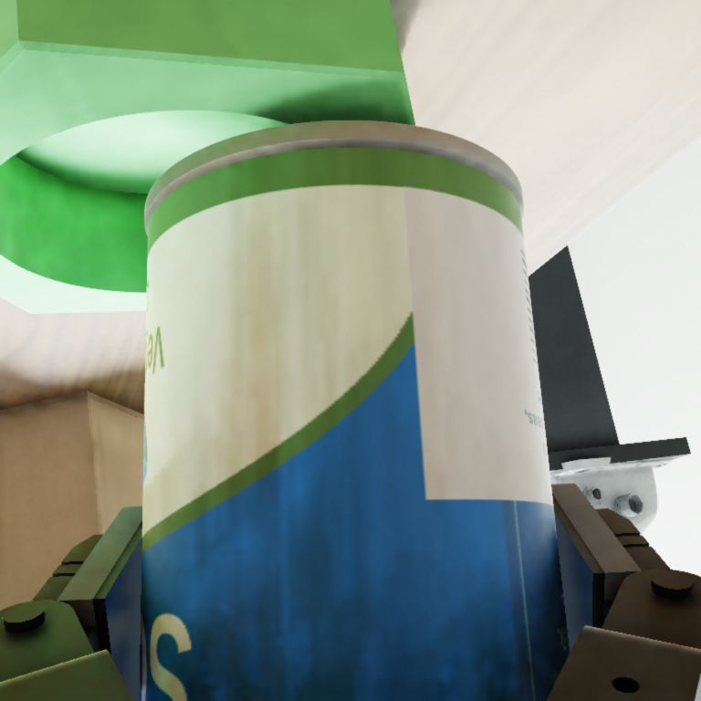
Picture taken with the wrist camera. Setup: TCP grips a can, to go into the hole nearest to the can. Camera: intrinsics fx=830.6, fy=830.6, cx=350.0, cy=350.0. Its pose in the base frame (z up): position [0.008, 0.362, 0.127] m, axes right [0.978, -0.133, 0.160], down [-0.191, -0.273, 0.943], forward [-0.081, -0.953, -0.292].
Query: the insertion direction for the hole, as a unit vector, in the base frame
[0.00, 0.00, -1.00]

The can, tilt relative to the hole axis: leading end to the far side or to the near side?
near side

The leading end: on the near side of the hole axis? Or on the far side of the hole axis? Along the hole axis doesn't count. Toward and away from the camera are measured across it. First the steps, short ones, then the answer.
Leading end at x=334, y=218, hole at x=179, y=219
Gap along the axis ≈ 4.5 mm
Pushed straight in, it lands at x=330, y=195
Its miss has a component of 5.1 px to the near side
Scale that way ≈ 2.61 px/mm
Offset = 5.1 / 2.61 = 2.0 mm
=> near side

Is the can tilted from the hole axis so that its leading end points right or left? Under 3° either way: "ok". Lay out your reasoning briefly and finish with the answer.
Leading end at x=334, y=218
50 mm back along its center line: x=347, y=500
If it were straight, that would be at x=382, y=495
The difference has a component of 34.3 px left
At about 6.14 px/mm, that's 34.3 / 6.14 = 5.6 mm
Its tail end leans asin(5.6 / 50) = 6° that way, so its leading end points right
=> right

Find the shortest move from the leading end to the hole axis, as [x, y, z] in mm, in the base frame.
[-27.4, 3.0, 0.0]

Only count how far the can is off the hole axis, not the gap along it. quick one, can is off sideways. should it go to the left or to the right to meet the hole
to the left

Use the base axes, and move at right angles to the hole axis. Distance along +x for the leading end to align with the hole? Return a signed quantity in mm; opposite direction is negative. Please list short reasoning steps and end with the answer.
Move right ≈ -27.5 mm, along [0.98, -0.18, 0.00]
Move to the far side ≈ 2.0 mm, along [-0.18, -0.98, 0.00]
x: -27.5 × 0.98 + 2.0 × -0.18 = -27.3 mm
=> -27.3

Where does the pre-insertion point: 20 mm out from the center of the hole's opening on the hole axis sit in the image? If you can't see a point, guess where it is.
x=191, y=323

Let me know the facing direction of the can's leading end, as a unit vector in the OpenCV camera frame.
[-0.05, -0.96, 0.27]
